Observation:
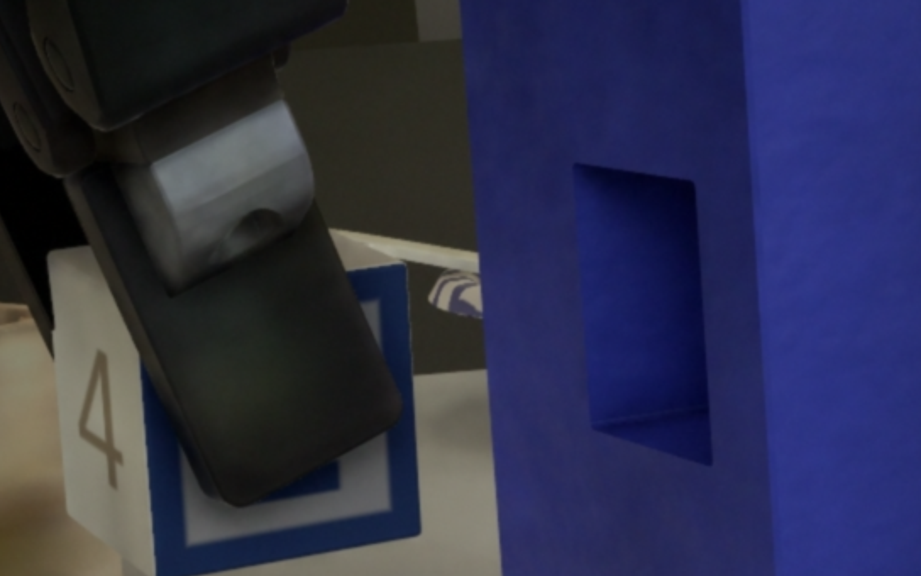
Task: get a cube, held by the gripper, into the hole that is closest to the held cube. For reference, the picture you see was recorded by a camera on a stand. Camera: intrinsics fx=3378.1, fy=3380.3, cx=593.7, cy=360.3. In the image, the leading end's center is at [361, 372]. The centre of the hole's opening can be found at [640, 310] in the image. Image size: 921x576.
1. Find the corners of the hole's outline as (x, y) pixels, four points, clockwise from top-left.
[572, 162], [694, 181], [713, 467], [590, 428]

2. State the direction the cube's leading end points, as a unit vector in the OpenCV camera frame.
[0.89, -0.14, 0.42]

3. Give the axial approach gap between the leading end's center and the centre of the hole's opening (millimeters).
33.1 mm

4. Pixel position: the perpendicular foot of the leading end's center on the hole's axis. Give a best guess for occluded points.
[366, 348]

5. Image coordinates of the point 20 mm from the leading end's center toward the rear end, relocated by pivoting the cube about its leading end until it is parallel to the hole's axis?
[187, 396]

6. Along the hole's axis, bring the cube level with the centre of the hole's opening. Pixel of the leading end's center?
[634, 333]

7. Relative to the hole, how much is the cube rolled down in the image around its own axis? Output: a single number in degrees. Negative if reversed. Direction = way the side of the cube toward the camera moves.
5

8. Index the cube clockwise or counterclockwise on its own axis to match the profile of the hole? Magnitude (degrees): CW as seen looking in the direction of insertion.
counterclockwise, 5°

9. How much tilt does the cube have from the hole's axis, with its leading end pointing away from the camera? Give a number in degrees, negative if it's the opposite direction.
1

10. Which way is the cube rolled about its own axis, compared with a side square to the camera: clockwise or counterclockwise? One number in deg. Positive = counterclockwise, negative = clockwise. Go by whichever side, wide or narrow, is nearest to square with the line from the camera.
-15

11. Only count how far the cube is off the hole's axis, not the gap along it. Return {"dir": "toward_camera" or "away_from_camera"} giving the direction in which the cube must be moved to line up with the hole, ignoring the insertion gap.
{"dir": "toward_camera"}

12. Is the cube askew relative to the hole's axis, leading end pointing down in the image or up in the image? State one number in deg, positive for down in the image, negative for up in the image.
-1

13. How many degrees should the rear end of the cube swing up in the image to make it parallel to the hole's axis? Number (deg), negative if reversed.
1
